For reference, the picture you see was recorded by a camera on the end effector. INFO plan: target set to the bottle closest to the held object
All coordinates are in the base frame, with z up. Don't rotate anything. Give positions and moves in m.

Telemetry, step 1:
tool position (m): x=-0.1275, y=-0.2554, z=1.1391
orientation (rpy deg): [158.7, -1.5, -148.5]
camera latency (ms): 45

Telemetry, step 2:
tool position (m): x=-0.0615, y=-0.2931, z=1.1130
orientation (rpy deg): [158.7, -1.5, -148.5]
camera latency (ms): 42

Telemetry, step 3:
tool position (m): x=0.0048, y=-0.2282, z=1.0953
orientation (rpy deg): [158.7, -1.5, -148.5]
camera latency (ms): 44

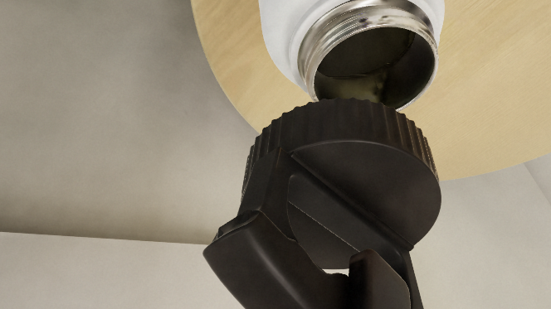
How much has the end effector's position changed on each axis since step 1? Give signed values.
x=0.1323, y=0.0272, z=-0.0438
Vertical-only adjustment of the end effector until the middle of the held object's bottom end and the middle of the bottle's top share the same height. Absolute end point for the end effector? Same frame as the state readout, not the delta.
x=0.0048, y=-0.2282, z=1.0590
